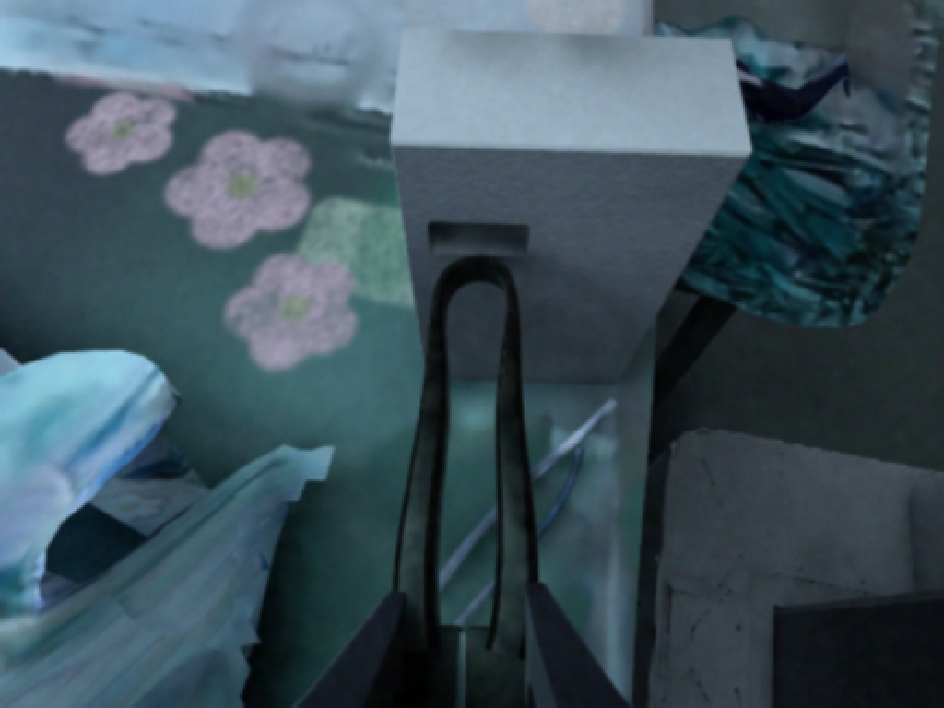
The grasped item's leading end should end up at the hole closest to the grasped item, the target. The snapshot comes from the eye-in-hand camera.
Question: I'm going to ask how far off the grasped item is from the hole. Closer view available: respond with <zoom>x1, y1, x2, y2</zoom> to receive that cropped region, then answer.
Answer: <zoom>230, 178, 760, 708</zoom>
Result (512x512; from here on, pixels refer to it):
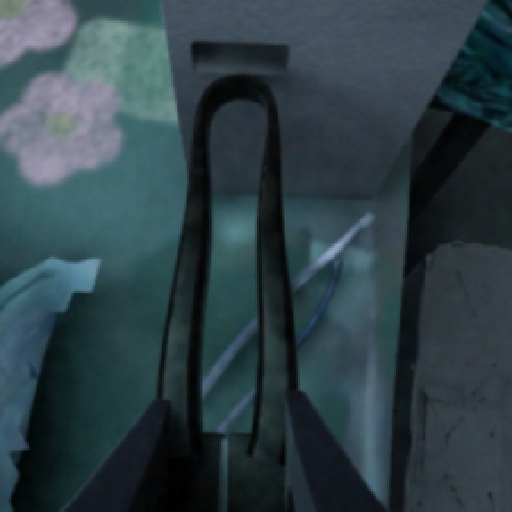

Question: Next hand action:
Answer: Roll the grasped item 7 deg clockwise, as seen from its rear end. Then guide it straight in.

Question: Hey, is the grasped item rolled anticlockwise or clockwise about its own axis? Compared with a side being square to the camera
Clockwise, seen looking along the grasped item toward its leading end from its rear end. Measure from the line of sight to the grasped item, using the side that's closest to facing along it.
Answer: Anticlockwise

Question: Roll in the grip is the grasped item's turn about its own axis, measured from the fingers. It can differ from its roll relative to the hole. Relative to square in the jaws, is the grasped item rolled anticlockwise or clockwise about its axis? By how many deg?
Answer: Anticlockwise, 6 deg
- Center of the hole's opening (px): (239, 58)
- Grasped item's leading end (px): (239, 83)
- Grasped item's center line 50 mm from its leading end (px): (231, 319)
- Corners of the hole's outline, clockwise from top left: (190, 41), (290, 44), (286, 75), (192, 72)
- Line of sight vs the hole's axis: 55 deg
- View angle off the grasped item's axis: 58 deg
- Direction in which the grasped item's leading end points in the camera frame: [0.03, -0.91, 0.41]
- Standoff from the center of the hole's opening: 6.5 mm
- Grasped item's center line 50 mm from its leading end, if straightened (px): (230, 318)
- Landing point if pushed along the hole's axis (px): (240, 58)
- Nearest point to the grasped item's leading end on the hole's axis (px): (239, 84)
